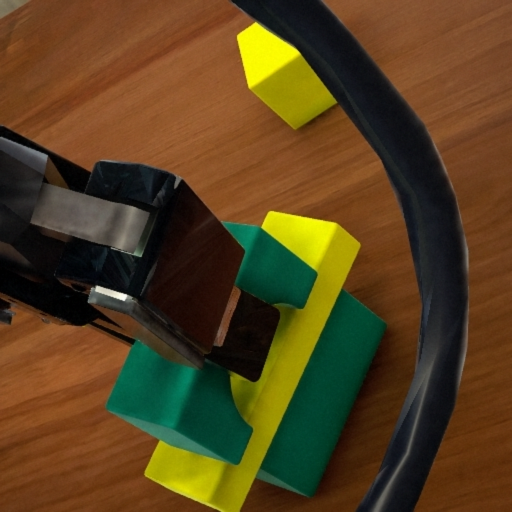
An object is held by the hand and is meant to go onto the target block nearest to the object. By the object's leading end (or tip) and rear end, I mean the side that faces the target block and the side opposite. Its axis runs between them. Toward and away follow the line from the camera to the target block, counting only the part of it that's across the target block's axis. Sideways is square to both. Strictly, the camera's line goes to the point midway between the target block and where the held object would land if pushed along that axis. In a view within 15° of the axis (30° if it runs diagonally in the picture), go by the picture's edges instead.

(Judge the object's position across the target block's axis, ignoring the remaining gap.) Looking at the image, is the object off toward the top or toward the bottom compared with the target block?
It's off toward the bottom of the image.
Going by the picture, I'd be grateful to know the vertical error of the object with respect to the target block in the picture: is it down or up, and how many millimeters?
Down, 2 mm
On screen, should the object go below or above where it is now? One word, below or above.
above
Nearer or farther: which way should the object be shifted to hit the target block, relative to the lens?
Farther
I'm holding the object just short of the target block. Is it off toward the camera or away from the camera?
It's off toward the camera.
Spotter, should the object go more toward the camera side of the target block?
No
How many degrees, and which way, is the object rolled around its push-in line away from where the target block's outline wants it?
3.1° counterclockwise.
